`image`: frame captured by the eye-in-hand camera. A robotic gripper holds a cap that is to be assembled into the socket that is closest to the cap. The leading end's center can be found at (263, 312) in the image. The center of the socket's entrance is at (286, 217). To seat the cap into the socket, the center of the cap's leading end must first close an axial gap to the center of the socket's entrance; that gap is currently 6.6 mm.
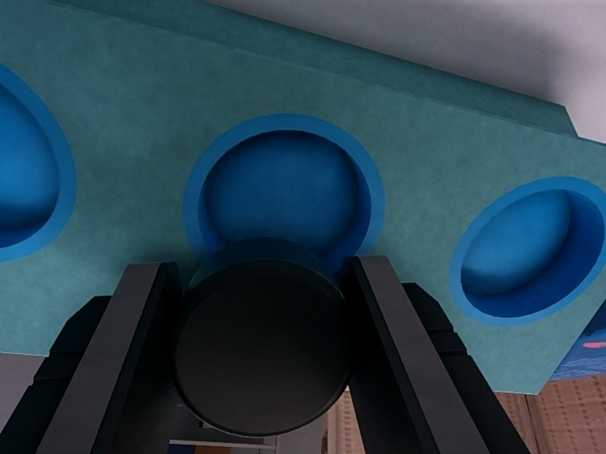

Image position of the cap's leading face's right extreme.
(340, 303)
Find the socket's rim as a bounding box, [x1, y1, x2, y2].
[197, 130, 371, 288]
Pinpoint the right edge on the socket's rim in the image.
(371, 211)
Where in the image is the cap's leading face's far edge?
(270, 381)
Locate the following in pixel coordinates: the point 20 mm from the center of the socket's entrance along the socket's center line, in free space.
(296, 274)
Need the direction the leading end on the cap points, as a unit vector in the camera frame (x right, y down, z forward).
[-0.11, -0.19, 0.97]
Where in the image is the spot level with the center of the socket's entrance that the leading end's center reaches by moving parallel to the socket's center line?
(263, 292)
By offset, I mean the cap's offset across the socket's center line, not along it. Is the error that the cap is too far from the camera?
Yes
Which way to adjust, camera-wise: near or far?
Near.
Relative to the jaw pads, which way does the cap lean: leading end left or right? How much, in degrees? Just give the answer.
right, 0.4°
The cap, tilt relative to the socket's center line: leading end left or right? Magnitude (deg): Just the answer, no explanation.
left, 0.8°
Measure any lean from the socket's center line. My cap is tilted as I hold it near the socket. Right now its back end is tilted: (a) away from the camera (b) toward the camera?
b
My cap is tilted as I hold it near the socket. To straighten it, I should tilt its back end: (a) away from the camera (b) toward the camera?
a
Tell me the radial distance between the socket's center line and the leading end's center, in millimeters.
18.0 mm
